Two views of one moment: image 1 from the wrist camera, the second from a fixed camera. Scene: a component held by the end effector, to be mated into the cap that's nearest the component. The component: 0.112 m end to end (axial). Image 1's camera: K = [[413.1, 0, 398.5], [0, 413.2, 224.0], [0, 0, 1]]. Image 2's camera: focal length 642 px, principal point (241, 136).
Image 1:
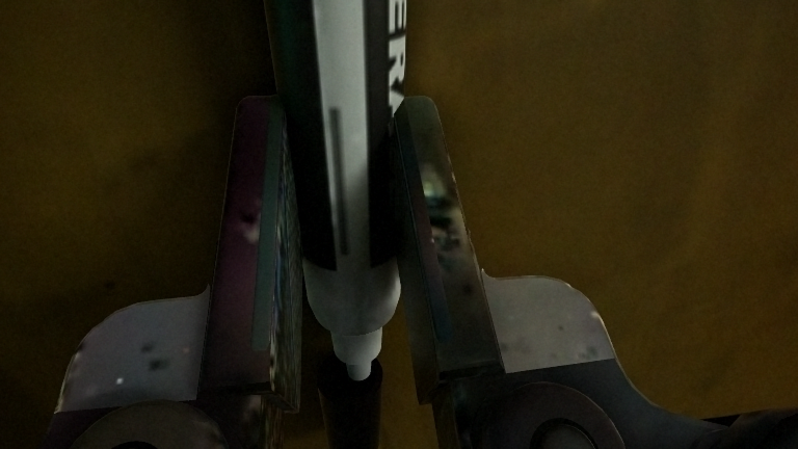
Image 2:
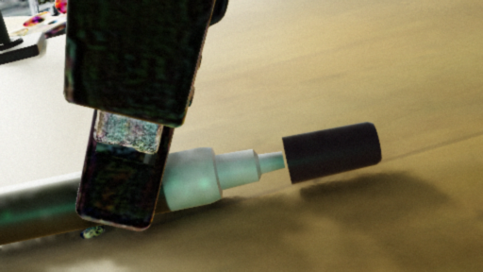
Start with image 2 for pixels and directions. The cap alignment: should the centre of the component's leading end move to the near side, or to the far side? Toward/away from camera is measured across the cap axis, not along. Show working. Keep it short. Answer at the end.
Image 2: leading end at (283, 159), cap at (286, 160)
Image 1: leading end at (359, 370), cap at (350, 375)
Let g be the gap along the axis, d the offset away from image 2's camera, and s the offset downward in image 2
s ≈ -0.6 mm
In image 2 it looks 0.9 mm out along the axis: 1.0 g + 0.01 d = 0.9
In image 1 it looks 2.0 mm across the axis (right is positive): 0.94 d - 0.35 s = 2.0
Solving: g = 0.9 mm, d = 1.9 mm
=> Near side

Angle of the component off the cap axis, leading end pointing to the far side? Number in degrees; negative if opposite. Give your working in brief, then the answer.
If it were straight, the component would be seen about 89° from end-on
It's seen about 89° from end-on
Its tail end leans 89 - 89 = 0°
=> 0

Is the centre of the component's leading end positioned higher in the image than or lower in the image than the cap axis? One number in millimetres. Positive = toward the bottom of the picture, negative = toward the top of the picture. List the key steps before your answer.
Leading end at (283, 159), cap at (286, 160)
Gap along the axis ≈ 0.9 mm
Pushed straight in, it lands at (286, 159)
Its miss has a component of 2.0 px toward the top of the picture
Scale that way ≈ 3.37 px/mm
Offset = 2.0 / 3.37 = 0.6 mm
=> -0.6

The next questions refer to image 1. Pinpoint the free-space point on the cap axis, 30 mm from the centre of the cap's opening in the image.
(343, 268)

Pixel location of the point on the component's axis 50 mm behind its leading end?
(346, 161)

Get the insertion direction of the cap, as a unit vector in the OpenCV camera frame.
[-0.02, 0.84, 0.55]

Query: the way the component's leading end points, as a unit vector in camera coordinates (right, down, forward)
[-0.02, 0.83, 0.56]

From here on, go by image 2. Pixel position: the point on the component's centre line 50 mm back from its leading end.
(120, 192)

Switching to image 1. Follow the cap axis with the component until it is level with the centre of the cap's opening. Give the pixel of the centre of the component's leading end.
(359, 373)

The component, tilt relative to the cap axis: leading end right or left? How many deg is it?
Right, 1°

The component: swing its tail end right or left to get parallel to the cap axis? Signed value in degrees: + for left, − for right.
-1
